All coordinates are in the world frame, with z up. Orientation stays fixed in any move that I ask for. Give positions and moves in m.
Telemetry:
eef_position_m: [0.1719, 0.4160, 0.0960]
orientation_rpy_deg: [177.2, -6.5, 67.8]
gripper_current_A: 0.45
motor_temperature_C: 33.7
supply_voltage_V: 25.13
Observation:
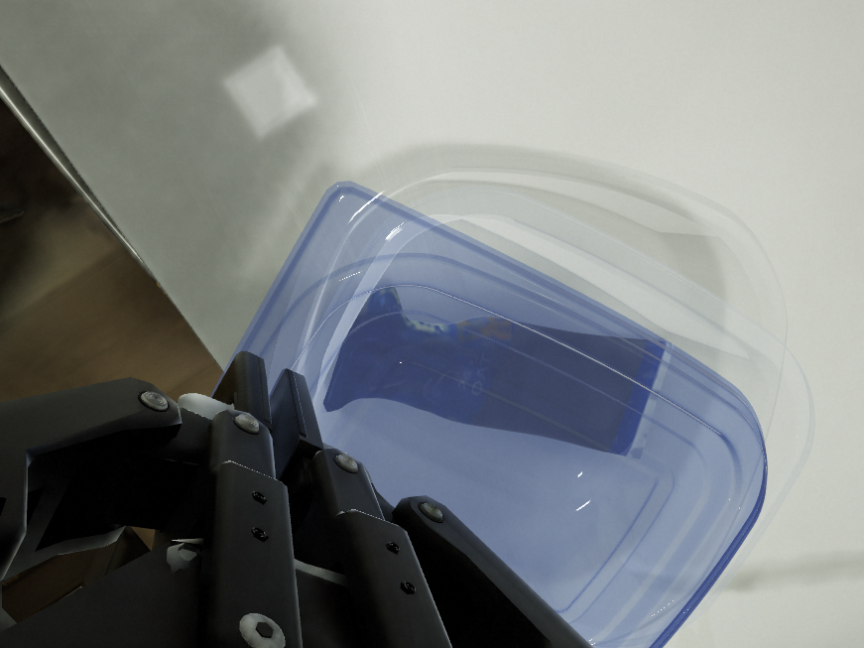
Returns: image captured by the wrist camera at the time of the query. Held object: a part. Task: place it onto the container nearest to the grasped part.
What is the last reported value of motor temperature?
33.7 C

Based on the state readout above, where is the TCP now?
[0.1719, 0.4160, 0.0960]
